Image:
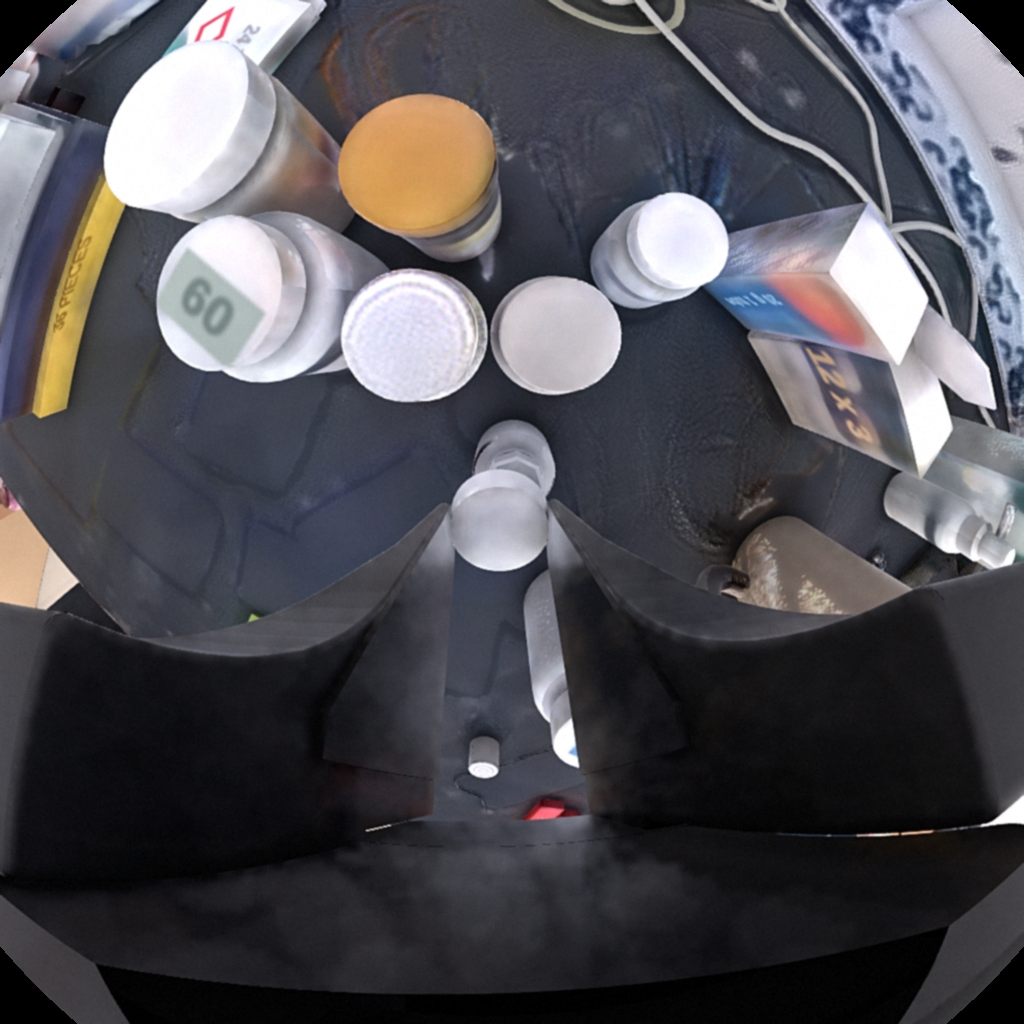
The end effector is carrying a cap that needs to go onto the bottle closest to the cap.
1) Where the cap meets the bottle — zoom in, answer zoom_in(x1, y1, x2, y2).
zoom_in(440, 380, 660, 600)
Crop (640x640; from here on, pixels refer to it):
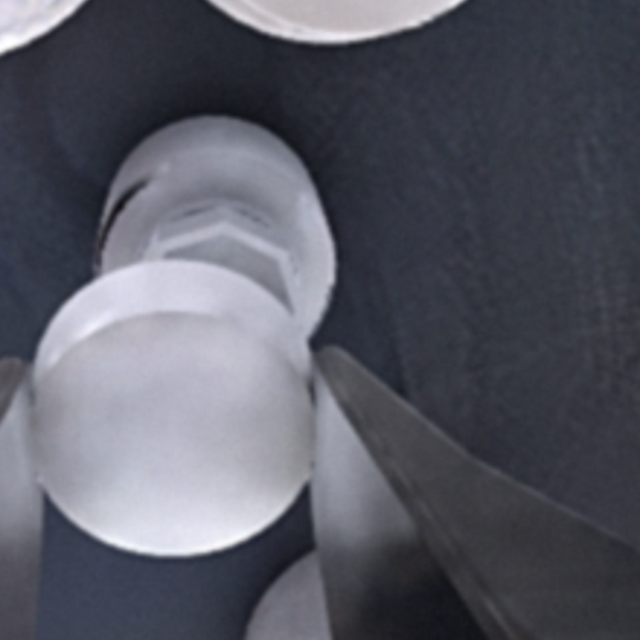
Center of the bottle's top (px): (217, 308)
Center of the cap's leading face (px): (173, 380)
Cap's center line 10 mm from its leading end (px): (174, 436)
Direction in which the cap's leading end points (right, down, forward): [-0.03, -0.51, 0.86]
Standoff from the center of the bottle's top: 34.4 mm
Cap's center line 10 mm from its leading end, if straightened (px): (173, 422)
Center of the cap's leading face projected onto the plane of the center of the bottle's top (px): (173, 270)
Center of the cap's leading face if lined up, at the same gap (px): (228, 425)
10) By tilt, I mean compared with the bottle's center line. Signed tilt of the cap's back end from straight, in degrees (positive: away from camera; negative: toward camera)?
+8°
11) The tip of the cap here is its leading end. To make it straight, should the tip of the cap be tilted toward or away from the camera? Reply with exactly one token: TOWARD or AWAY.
AWAY
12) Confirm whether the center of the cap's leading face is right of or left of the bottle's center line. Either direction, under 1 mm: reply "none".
Left
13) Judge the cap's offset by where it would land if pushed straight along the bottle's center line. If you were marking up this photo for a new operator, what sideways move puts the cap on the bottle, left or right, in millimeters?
Right, 5.1 mm
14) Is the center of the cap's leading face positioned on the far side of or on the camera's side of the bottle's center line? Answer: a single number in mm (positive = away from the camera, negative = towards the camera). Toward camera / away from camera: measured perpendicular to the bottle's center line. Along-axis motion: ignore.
-5.1
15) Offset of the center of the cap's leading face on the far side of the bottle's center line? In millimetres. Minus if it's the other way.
-5.1
